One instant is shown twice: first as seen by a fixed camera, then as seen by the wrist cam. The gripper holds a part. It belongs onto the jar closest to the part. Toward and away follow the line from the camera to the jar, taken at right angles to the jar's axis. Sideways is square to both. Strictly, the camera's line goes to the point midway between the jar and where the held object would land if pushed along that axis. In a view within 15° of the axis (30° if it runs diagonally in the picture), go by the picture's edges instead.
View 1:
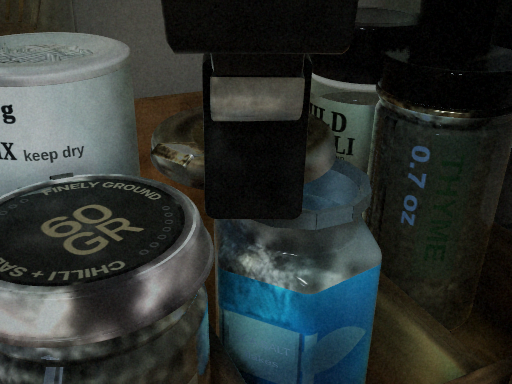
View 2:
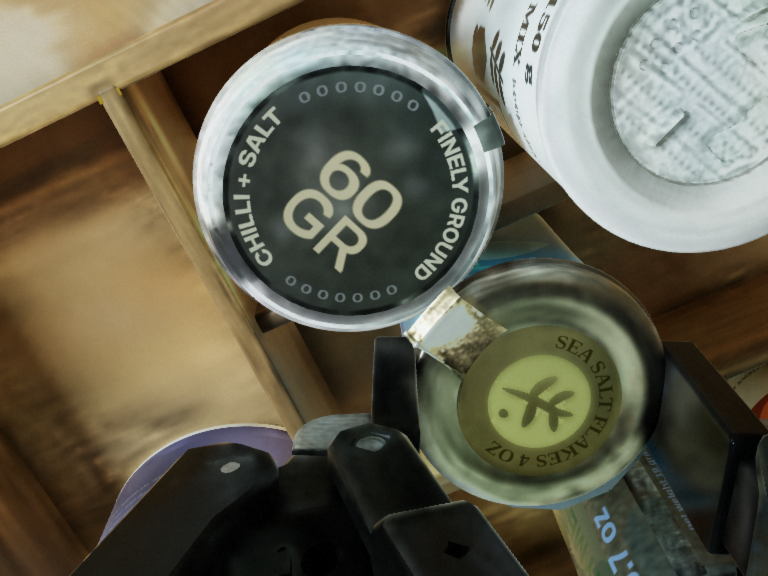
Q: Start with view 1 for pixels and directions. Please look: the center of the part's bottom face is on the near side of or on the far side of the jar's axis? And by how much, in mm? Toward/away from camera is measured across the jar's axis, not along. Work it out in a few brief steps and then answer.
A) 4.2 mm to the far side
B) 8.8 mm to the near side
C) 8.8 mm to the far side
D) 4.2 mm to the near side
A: View 1: leading end at [243, 151], jar at [297, 178]
View 2: leading end at [531, 380], jar at [553, 423]
Let g be the gap along the axis, d the offset away from view 1's camera, and s the offset to the right in view 1
s ≈ -15.2 mm
In view 1 it looks 6.4 mm out along the axis: 0.9 g + 0.43 d + 0.02 s = 6.4
In view 2 it looks -0.2 mm across the axis (right is positive): 0.87 d - 0.49 s = -0.2
Solving: g = 11.6 mm, d = -8.8 mm
=> B
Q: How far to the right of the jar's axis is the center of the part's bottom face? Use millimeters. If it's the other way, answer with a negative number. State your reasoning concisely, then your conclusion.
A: Leading end at [243, 151], jar at [297, 178]
Gap along the axis ≈ 11.6 mm
Pushed straight on, it lands at [243, 190]
Its miss has a component of 53.5 px left
Scale that way ≈ 3.51 px/mm
Offset = 53.5 / 3.51 = 15.2 mm
=> -15.2
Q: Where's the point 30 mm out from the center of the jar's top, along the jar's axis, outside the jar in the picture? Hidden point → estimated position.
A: [302, 77]
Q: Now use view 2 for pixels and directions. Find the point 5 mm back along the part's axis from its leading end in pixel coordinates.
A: [537, 393]
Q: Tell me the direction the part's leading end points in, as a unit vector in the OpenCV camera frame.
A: [-0.04, -0.34, 0.94]
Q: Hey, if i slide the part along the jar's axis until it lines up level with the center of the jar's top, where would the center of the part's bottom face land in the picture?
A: [519, 355]
